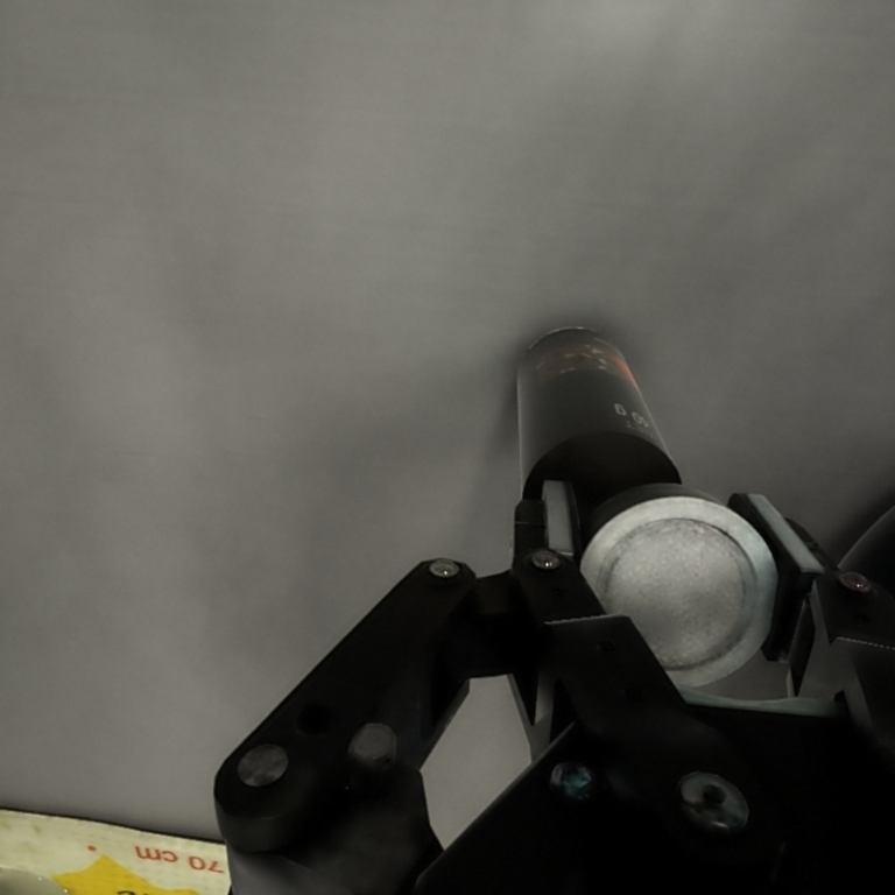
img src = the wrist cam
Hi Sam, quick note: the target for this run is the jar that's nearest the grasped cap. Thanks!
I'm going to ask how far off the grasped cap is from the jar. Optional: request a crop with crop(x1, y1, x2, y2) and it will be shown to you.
crop(430, 310, 880, 760)
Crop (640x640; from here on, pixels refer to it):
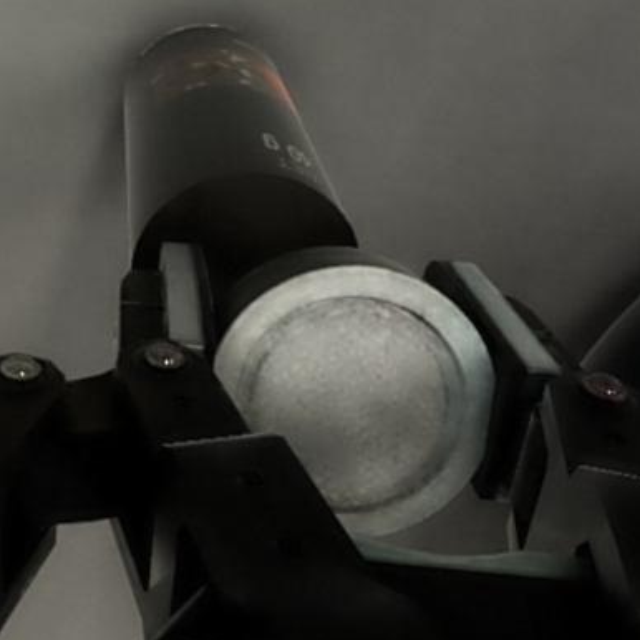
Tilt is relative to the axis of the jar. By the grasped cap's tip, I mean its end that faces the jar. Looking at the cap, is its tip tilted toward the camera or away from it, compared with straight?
away
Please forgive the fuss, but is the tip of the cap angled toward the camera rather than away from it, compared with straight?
No
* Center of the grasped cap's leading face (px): (326, 374)
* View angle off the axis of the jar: 32 degrees
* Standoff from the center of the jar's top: 25.9 mm
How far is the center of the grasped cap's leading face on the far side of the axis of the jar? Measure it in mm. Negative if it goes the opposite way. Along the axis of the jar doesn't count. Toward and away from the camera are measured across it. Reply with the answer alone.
+4.9
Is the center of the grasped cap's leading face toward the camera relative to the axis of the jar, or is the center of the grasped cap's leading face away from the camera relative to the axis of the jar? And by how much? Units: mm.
4.9 mm away
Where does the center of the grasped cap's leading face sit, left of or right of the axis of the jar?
Right
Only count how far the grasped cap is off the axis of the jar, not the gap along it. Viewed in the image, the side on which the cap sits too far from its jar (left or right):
Right
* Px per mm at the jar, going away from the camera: 4.8
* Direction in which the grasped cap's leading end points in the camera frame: [0.07, -0.16, 0.98]
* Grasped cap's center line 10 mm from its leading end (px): (343, 399)
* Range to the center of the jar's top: 17.3 cm
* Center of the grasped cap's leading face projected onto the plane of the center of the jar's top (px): (297, 285)
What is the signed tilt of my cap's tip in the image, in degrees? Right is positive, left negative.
-6°
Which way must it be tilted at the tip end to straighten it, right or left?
right
